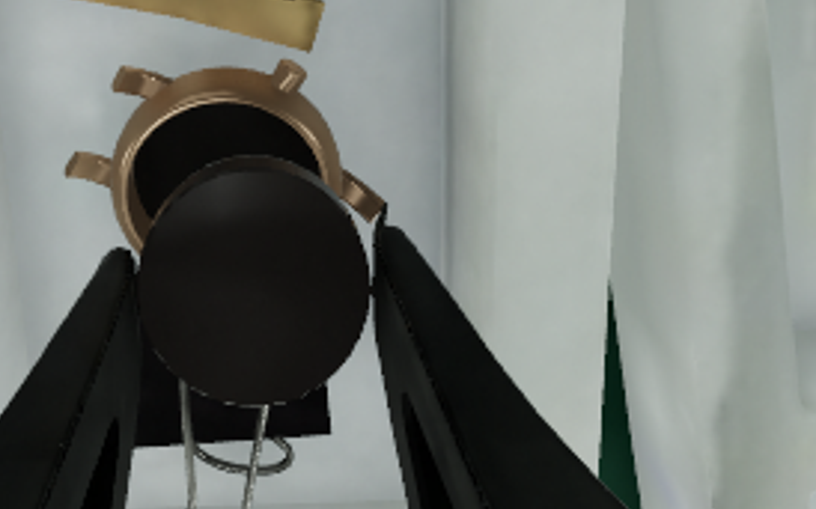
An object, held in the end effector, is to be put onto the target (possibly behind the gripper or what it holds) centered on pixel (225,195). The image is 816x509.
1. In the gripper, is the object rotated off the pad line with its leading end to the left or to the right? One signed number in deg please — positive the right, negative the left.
0

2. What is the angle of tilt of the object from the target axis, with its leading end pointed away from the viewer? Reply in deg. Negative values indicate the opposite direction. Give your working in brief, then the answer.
If it were straight, the object would be seen about 37° from end-on
It's seen about 26° from end-on
Its rear end leans 37 - 26 = 11° toward the viewer, so its leading end points away from the viewer
=> 11

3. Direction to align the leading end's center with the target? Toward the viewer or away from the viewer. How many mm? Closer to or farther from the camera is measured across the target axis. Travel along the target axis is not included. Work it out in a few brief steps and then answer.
Leading end at (253, 263), target at (225, 195)
Gap along the axis ≈ 11.4 mm
Pushed straight on, it lands at (253, 218)
Its miss has a component of 22.9 px away from the viewer
Scale that way ≈ 5.27 px/mm
Offset = 22.9 / 5.27 = 4.3 mm
=> 4.3 mm toward
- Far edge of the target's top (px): (223, 297)
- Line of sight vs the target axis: 32°
